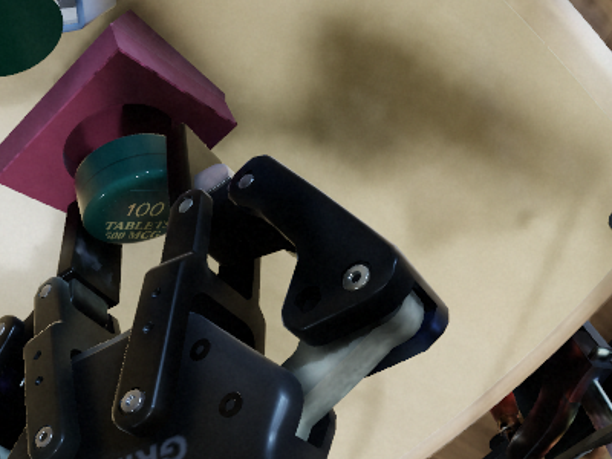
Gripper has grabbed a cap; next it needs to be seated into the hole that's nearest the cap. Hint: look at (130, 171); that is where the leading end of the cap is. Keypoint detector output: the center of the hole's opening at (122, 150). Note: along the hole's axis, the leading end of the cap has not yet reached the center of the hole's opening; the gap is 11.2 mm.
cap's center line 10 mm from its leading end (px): (138, 194)
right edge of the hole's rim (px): (179, 133)
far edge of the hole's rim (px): (133, 188)
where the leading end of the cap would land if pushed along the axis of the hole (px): (124, 149)
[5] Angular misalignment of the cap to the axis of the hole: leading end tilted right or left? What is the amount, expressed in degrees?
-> 1 deg left
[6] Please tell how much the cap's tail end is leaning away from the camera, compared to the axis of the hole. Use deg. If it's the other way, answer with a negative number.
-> 8
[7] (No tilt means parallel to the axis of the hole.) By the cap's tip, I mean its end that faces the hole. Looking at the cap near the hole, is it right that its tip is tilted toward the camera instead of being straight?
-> Yes
